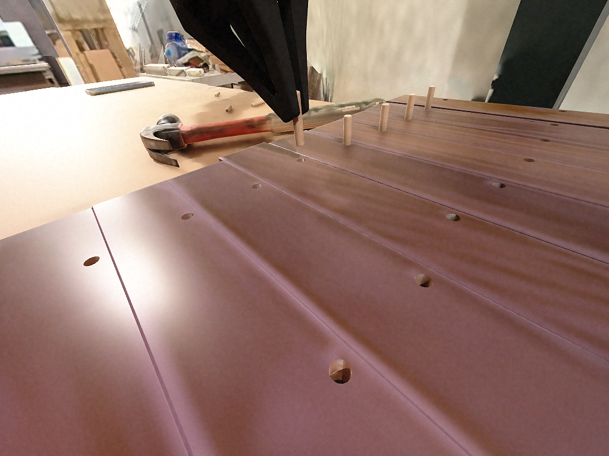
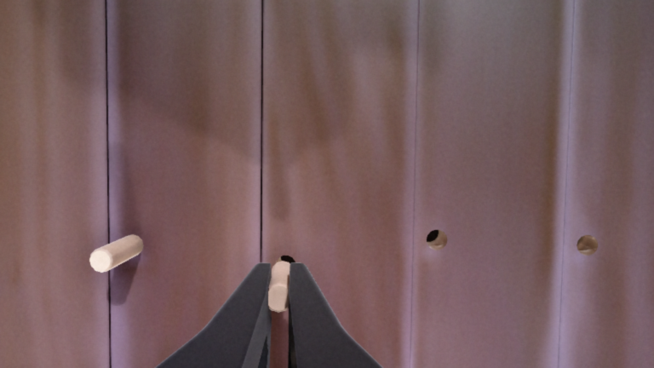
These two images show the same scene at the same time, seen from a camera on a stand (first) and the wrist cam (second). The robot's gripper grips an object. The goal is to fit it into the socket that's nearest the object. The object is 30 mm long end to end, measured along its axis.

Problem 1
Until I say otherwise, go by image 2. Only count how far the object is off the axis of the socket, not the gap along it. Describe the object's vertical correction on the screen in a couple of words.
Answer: Move it down

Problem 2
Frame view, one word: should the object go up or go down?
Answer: down

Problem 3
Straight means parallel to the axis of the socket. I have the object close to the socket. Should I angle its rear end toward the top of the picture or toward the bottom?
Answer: Bottom

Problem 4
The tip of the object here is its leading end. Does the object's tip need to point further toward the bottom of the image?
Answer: No

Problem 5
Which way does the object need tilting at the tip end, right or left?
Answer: Right

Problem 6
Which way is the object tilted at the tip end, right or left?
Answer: Left
